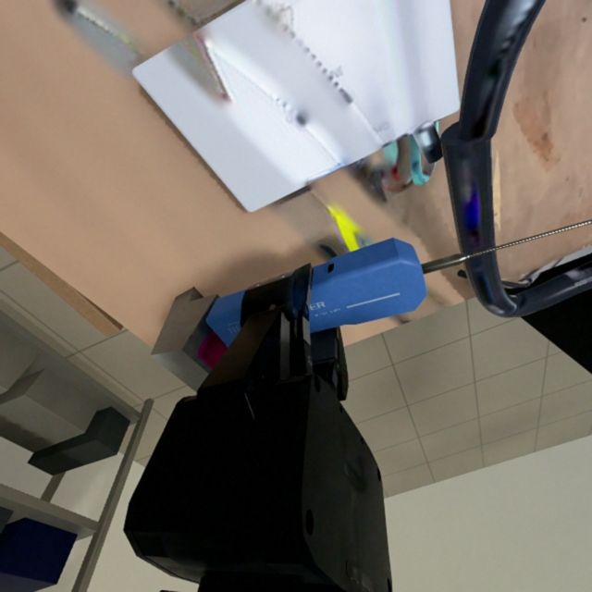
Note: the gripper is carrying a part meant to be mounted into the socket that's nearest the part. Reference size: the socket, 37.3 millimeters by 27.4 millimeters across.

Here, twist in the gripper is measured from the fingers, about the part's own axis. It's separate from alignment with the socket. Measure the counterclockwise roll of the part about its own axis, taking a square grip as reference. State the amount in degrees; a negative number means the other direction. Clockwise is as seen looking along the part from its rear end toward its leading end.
-0.1

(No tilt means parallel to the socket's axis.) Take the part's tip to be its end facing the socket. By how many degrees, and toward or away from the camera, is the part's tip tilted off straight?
7.8 degrees, toward the camera.

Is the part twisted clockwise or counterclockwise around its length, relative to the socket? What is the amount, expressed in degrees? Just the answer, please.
1.2° clockwise

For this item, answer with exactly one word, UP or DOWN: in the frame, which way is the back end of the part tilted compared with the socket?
UP

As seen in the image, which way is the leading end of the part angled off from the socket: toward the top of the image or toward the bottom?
bottom

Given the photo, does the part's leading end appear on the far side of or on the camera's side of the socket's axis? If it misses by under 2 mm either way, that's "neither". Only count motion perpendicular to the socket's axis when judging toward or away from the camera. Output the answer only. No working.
Camera's side

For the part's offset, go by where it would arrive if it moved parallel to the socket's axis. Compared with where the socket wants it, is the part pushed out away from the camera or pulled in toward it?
Pulled in
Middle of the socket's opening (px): (225, 354)
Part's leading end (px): (223, 325)
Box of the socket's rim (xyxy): [199, 324, 245, 384]
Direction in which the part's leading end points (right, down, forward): [-0.90, 0.26, 0.36]
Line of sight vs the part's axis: 53.7°
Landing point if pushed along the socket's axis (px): (218, 326)
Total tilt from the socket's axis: 8.8°
